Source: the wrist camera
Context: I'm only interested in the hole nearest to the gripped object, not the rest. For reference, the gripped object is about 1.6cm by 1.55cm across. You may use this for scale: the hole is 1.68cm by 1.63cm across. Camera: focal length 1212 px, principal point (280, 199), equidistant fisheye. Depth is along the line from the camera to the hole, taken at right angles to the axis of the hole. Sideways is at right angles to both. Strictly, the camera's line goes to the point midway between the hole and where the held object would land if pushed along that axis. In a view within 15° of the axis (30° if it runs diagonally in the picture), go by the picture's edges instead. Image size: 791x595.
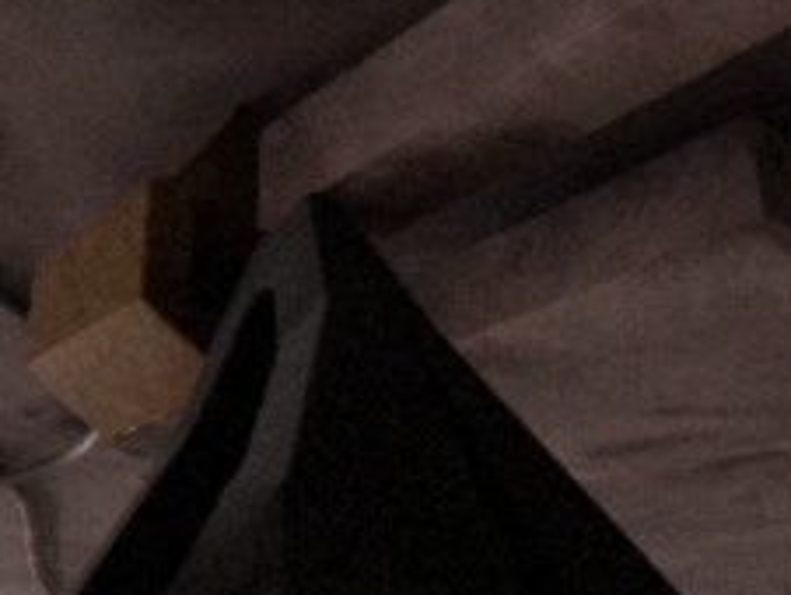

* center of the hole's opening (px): (239, 266)
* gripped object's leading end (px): (303, 195)
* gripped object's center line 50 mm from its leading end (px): (571, 35)
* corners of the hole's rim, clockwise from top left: (193, 199), (286, 232), (283, 332), (187, 303)
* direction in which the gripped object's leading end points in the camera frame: [-0.60, 0.36, 0.71]
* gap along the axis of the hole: 13.0 mm
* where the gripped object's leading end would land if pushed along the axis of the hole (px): (250, 227)
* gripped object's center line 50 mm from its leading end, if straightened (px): (570, 36)
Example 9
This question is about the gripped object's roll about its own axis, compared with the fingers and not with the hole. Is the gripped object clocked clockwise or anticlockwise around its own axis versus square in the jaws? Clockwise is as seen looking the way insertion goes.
anticlockwise
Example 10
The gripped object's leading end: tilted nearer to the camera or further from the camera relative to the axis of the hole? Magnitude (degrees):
0°
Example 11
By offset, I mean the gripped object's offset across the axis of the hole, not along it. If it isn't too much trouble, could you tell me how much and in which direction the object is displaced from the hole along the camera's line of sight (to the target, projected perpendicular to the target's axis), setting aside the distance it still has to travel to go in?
5.8 mm away from the camera
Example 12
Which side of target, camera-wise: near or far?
Far.
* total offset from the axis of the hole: 7.1 mm
